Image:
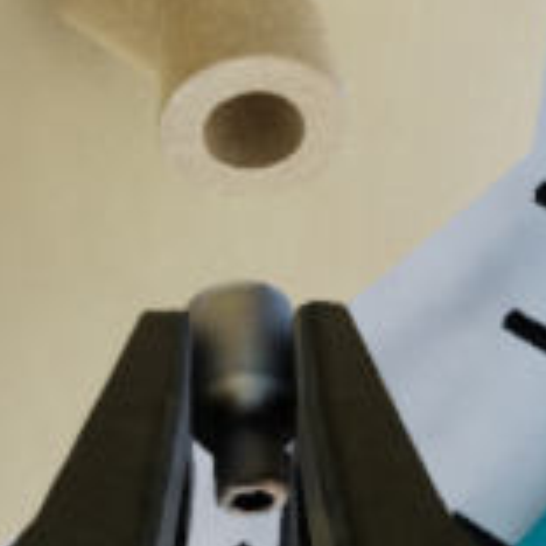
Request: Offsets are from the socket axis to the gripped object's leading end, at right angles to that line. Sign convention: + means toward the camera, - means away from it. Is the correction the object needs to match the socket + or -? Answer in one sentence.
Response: The correction is +.
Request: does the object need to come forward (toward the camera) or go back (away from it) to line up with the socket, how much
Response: forward, 1.8 mm
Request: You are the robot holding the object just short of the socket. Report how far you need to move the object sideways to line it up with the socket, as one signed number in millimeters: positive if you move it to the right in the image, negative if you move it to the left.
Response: +3.9 mm
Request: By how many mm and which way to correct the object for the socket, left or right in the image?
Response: 3.9 mm right
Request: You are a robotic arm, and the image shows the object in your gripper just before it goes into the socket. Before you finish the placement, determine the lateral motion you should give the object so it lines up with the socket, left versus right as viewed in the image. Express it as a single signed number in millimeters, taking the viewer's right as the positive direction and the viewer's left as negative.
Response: +3.9 mm
